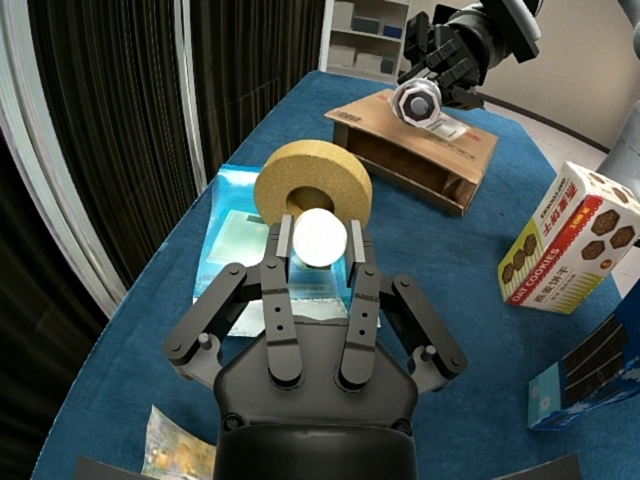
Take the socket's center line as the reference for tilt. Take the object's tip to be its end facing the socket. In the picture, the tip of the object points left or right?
left

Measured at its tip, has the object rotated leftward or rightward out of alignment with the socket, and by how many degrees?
Leftward, 9°

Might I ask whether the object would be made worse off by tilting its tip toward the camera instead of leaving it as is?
No

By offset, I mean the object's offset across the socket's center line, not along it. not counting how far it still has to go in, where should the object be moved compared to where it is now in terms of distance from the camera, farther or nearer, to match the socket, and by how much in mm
farther, 8.2 mm

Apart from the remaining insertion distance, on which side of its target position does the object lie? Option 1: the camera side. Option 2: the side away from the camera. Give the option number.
1

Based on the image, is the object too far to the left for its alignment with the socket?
No

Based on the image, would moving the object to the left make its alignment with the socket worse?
No

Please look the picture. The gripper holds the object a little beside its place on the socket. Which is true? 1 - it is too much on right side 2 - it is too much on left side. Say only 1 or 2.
1
